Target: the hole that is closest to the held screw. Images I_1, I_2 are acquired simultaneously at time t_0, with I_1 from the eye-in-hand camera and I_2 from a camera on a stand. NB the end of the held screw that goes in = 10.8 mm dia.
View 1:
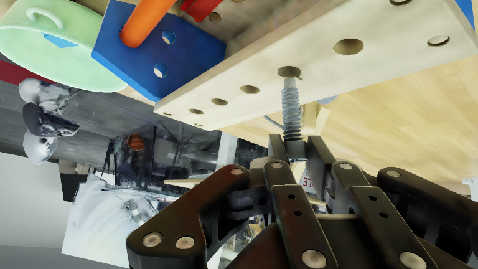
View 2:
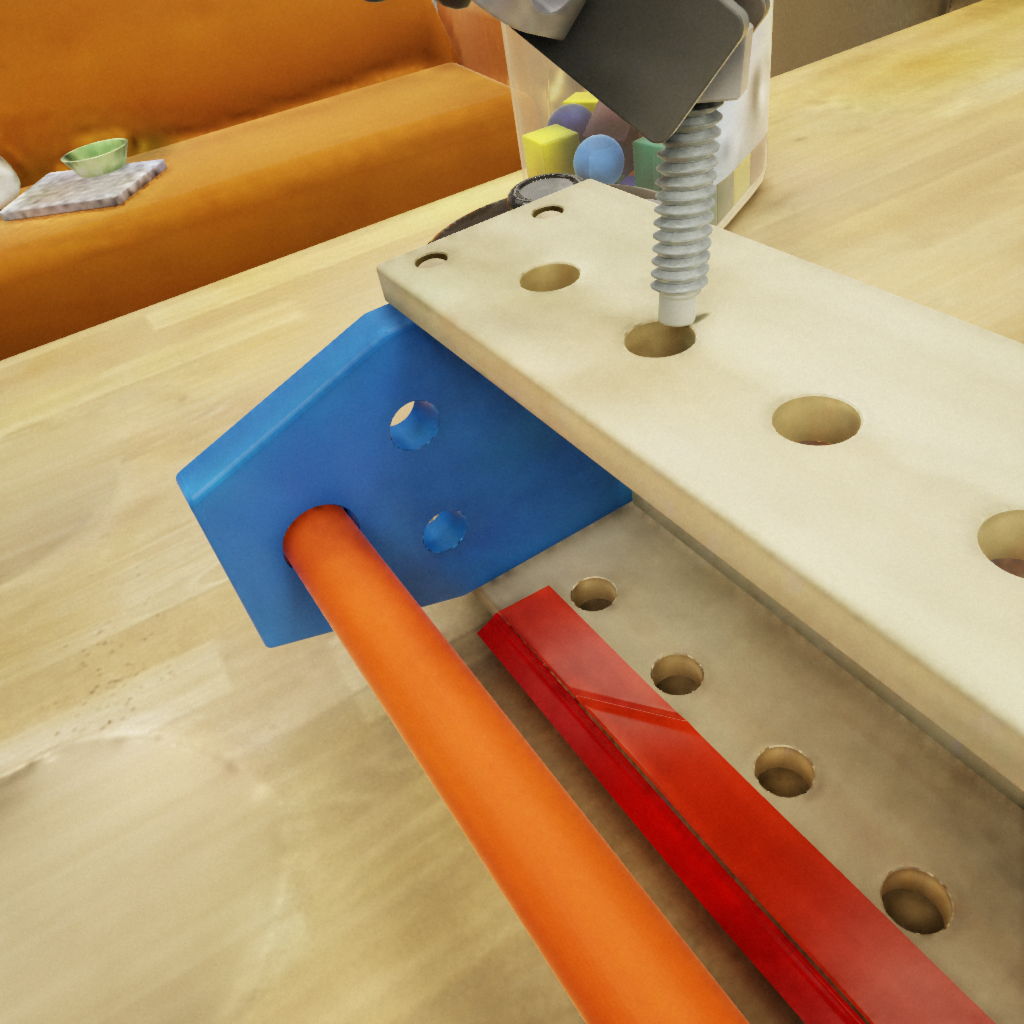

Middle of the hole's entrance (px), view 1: [289, 72]
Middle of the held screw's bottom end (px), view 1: [289, 79]
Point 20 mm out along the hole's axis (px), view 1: [286, 101]
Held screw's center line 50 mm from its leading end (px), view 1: [293, 158]
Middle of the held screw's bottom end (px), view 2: [676, 320]
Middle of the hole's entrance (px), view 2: [659, 337]
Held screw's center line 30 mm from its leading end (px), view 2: [687, 162]
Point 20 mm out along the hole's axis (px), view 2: [654, 244]
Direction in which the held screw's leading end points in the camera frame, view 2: [0.04, 0.82, 0.56]
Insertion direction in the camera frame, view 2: [0.16, 0.74, 0.65]
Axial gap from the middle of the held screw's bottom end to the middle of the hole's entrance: 3.4 mm
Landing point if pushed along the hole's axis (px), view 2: [676, 336]
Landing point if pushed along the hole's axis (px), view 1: [289, 75]

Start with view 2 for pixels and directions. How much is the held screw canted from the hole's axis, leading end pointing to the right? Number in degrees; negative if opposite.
-6

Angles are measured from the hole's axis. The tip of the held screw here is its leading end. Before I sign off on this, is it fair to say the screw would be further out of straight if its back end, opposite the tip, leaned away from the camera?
Yes

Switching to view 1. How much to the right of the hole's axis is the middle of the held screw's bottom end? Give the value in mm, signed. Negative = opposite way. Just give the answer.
0.6

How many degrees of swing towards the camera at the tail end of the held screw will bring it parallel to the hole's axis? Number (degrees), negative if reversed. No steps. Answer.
5
